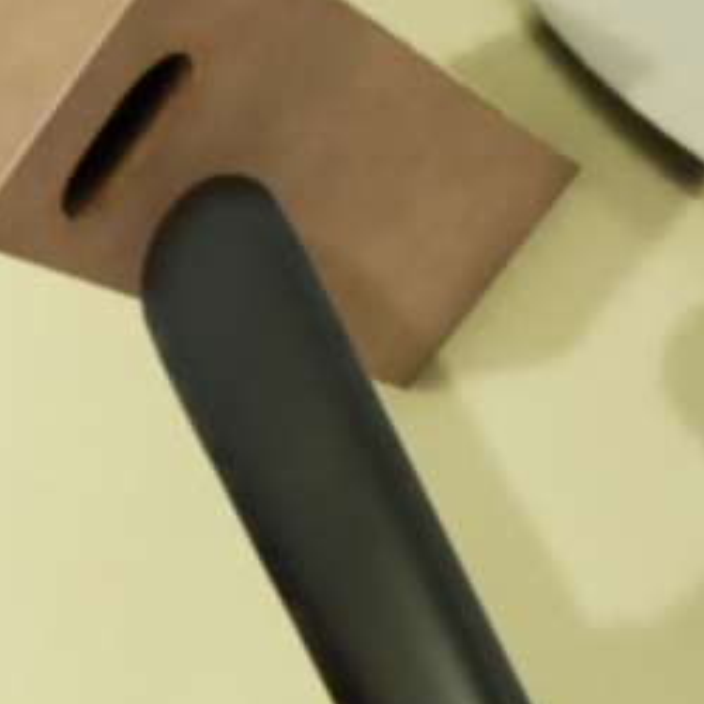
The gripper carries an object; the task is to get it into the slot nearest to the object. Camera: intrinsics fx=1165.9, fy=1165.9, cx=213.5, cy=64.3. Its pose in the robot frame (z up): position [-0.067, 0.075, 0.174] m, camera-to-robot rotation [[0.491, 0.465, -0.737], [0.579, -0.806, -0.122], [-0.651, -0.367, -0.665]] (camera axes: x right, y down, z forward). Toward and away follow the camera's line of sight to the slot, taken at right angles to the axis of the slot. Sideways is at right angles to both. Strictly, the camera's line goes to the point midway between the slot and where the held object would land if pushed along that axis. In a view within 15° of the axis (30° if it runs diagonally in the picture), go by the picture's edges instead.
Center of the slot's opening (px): [128, 137]
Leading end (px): [178, 202]
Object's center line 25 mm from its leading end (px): [261, 363]
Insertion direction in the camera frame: [-0.49, -0.46, 0.74]
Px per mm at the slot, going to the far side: 6.2
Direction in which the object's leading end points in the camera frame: [-0.35, -0.53, 0.77]
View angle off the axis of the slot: 42 degrees
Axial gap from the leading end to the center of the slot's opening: 12 mm
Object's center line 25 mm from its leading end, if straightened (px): [298, 344]
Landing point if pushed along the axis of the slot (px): [132, 148]
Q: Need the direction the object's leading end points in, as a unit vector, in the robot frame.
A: [-0.99, 0.13, -0.10]
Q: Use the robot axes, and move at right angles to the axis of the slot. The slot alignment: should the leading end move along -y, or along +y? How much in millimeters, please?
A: +y, 1 mm
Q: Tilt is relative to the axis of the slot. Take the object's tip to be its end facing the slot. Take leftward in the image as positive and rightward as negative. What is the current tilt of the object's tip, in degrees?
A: -9°
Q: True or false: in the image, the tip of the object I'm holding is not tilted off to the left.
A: True
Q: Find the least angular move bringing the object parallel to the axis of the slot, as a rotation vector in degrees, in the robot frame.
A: [0, 6, 8]
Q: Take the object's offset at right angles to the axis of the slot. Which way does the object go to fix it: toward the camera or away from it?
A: Toward the camera, 2 mm.
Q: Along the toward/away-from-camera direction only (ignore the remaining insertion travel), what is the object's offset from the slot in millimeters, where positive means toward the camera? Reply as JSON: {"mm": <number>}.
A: {"mm": -2}
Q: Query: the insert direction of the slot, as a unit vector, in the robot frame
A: [-1.00, 0.00, 0.00]
